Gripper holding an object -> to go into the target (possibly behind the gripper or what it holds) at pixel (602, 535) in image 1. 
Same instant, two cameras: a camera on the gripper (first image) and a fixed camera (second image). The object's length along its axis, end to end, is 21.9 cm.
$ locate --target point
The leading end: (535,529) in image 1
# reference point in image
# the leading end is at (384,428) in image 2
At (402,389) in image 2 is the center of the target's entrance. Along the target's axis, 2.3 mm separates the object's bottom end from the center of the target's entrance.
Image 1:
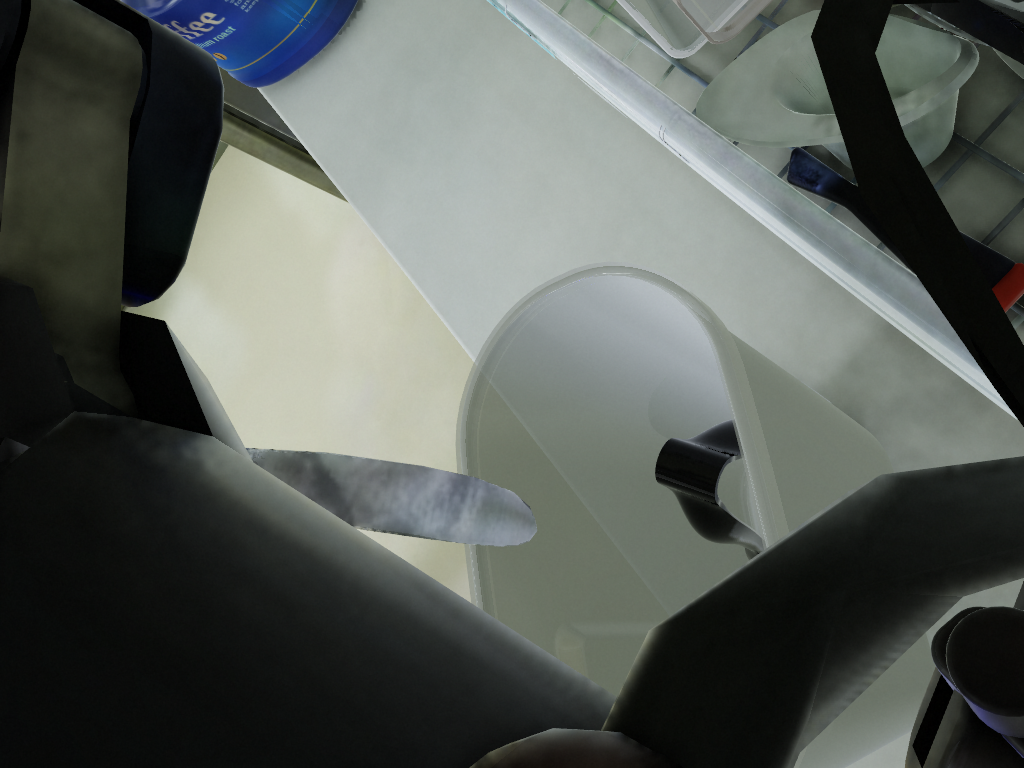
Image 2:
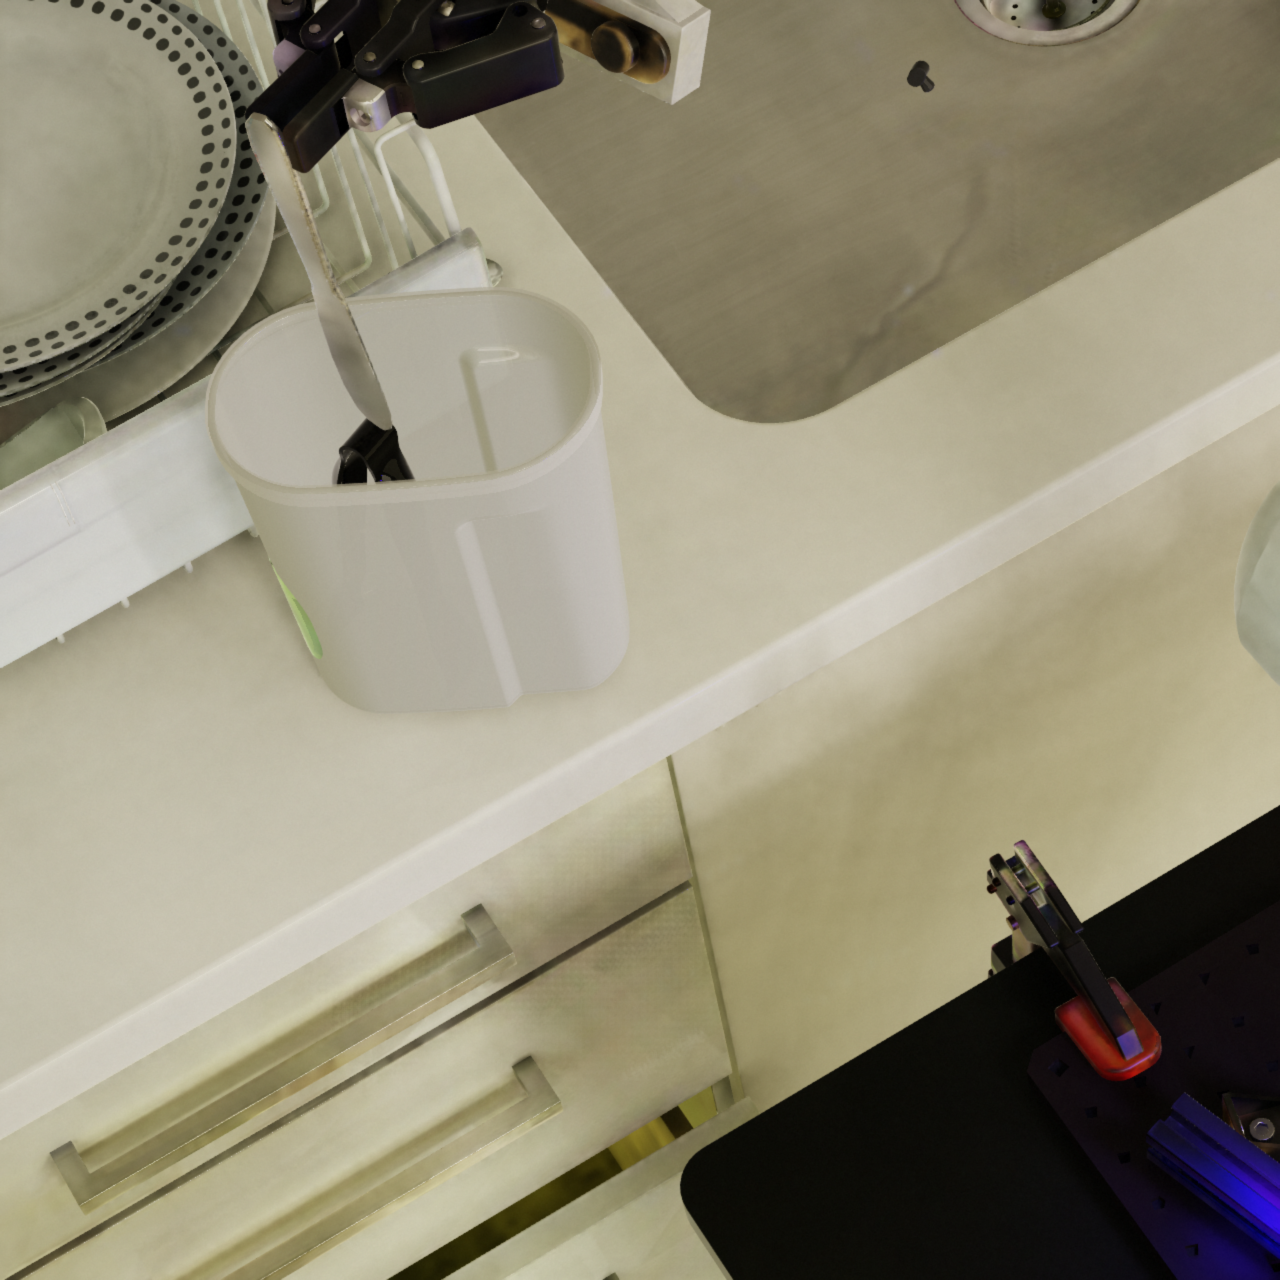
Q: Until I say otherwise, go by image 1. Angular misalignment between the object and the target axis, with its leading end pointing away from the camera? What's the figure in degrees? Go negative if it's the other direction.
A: -5

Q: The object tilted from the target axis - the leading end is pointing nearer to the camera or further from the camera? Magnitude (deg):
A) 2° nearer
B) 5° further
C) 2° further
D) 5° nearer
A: D

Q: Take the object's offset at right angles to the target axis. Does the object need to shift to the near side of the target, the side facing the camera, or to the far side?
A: near

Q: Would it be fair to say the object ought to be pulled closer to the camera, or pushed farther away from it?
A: pulled
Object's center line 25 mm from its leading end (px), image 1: (477,520)
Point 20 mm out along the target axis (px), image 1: (563,529)
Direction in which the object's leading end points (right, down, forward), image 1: [0.66, 0.21, 0.72]
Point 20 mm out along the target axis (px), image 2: (394,361)
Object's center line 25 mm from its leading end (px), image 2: (371,397)
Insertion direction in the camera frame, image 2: [0.12, 0.54, 0.84]
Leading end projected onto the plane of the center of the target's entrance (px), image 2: (385,431)
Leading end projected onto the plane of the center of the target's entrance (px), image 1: (539,530)

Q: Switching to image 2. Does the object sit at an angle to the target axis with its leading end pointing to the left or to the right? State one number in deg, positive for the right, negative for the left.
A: 3

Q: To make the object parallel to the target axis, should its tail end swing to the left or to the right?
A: Right
